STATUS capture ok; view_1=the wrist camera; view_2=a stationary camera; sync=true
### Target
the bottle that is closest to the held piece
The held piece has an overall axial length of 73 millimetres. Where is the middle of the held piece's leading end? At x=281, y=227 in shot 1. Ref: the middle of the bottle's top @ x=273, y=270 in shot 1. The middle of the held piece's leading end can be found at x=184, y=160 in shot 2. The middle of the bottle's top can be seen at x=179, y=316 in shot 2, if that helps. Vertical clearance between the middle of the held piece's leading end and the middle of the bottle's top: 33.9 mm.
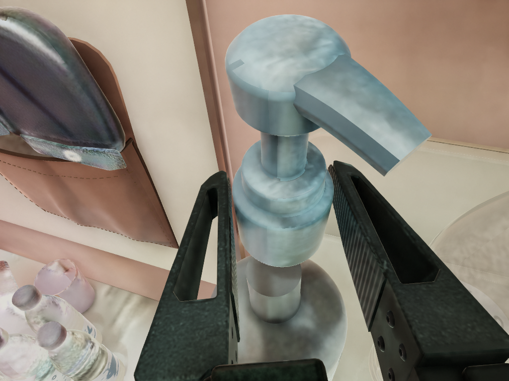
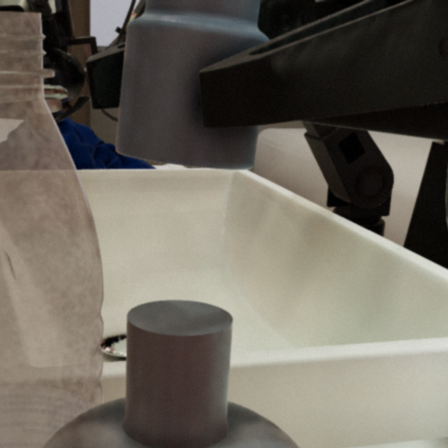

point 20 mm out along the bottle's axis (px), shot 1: x=272, y=245
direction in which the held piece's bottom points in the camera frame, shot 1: [0.04, 0.57, 0.82]
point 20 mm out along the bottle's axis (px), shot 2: x=183, y=228
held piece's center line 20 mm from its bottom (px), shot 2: x=195, y=62
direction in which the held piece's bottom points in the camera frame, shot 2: [-0.12, 0.96, 0.27]
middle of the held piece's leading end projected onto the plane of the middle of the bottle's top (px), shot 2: x=178, y=310
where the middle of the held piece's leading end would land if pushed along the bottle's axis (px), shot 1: x=281, y=274
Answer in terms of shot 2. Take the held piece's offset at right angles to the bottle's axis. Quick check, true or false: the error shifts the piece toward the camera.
False
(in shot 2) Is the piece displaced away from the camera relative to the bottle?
Yes
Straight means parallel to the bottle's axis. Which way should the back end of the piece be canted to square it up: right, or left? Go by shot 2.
It should be canted left.
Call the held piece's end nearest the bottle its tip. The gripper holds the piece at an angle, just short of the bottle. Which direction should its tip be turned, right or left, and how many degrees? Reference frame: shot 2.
Right, 5 degrees
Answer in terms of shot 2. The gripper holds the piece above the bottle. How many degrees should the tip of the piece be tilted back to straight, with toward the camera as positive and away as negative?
-5°
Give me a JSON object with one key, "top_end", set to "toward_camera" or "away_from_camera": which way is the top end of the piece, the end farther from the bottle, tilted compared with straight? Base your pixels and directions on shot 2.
{"top_end": "away_from_camera"}
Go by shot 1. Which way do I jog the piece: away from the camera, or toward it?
away
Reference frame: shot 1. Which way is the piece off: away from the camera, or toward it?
toward
